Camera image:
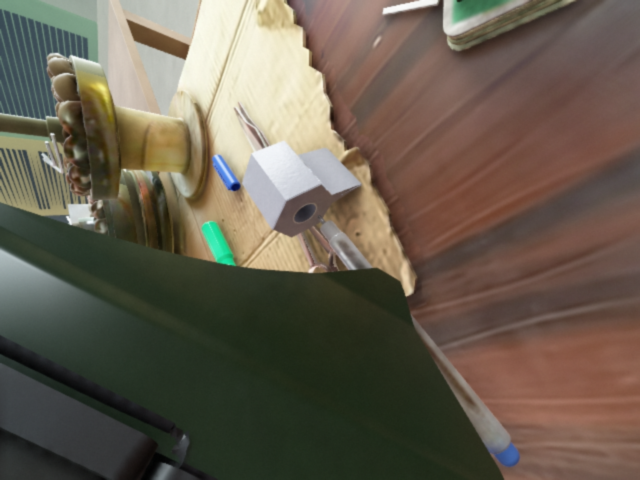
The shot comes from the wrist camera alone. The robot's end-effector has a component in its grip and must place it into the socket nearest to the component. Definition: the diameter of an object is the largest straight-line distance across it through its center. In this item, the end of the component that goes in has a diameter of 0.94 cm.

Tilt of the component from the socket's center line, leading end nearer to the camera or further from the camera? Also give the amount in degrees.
0.4 deg further
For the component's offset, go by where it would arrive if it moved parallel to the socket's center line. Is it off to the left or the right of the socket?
right
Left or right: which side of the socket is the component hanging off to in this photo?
right
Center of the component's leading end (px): (318, 215)
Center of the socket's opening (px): (305, 213)
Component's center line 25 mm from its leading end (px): (346, 251)
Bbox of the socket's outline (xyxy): [294, 204, 315, 222]
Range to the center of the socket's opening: 12.7 cm
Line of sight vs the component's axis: 60.9 deg
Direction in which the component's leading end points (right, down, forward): [-0.55, -0.73, 0.41]
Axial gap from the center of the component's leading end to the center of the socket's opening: 4.6 mm
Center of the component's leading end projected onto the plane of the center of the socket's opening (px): (313, 209)
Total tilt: 0.4 deg
